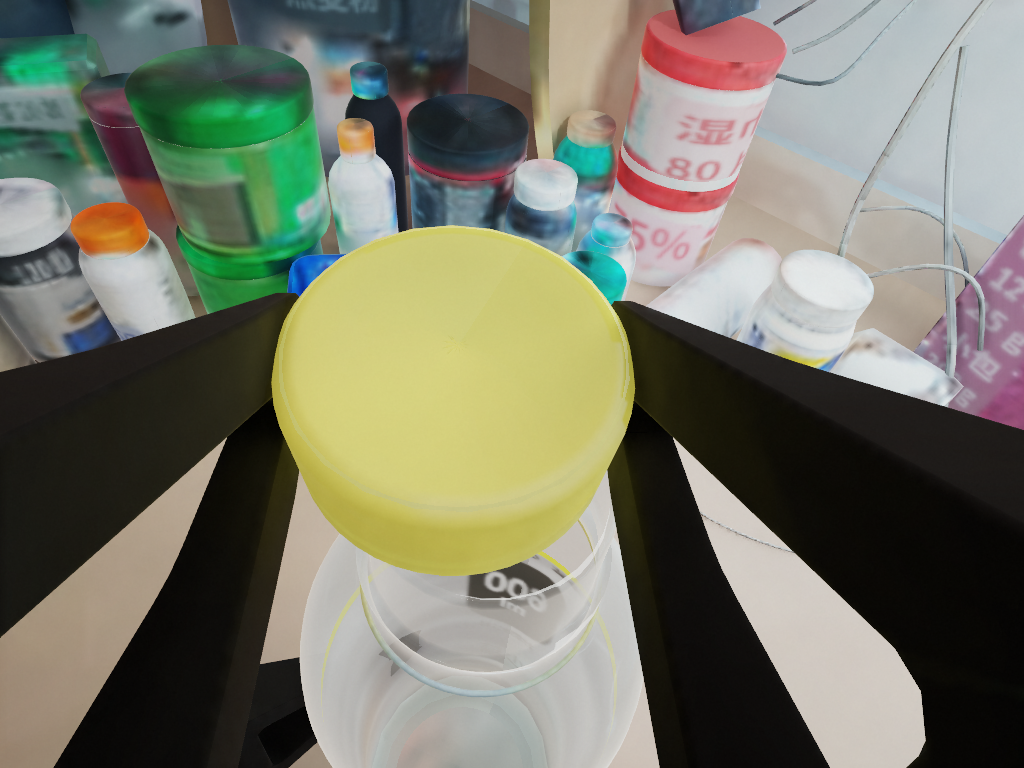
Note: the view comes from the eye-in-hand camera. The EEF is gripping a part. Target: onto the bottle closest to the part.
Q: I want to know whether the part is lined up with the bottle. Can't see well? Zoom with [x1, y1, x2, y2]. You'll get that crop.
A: [130, 190, 660, 720]
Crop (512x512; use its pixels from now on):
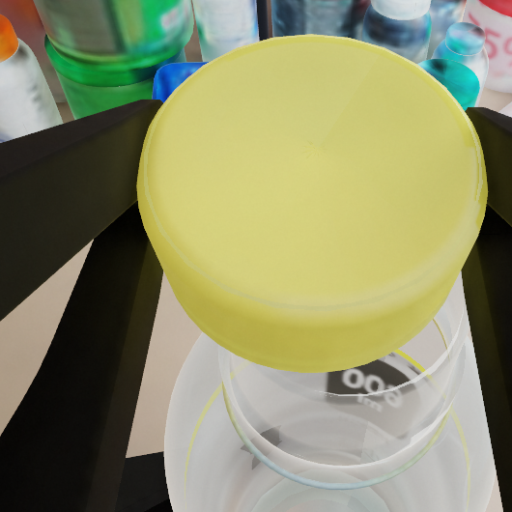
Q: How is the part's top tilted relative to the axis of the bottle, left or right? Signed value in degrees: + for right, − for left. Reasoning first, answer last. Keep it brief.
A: Lower end at [315, 227]
10 mm back along its center line: [316, 188]
If it were straight, that would be at [315, 180]
The difference has a component of 1.2 px right
At about 7.8 px/mm, that's 1.2 / 7.8 = 0.2 mm
Its top leans asin(0.2 / 10) = 1° that way, so its lower end points left
Final answer: +1
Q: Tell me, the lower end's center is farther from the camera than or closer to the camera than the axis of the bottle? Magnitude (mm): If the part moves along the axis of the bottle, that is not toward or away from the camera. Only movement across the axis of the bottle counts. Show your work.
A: Lower end at [315, 227], bottle at [349, 280]
Gap along the axis ≈ 7.4 mm
Pushed straight on, it lands at [315, 256]
Its miss has a component of 22.9 px farther from the camera
Scale that way ≈ 5.68 px/mm
Offset = 22.9 / 5.68 = 4.0 mm
Final answer: Farther, 4.0 mm
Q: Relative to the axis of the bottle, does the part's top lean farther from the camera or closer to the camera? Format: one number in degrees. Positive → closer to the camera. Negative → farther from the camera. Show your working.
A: Lower end at [315, 227]
10 mm back along its center line: [316, 188]
If it were straight, that would be at [315, 180]
The difference has a component of 7.7 px closer to the camera
At about 5.88 px/mm, that's 7.7 / 5.88 = 1.3 mm
Its top leans asin(1.3 / 10) = 7° that way, so its lower end points farther from the camera
Final answer: +7
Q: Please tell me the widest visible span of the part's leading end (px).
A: 297 px
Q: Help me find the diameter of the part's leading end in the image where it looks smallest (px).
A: 260 px
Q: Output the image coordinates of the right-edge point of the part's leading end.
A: [460, 234]
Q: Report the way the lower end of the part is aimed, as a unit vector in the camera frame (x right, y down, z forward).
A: [-0.09, 0.55, 0.83]
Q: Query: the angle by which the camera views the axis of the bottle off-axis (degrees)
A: 32°
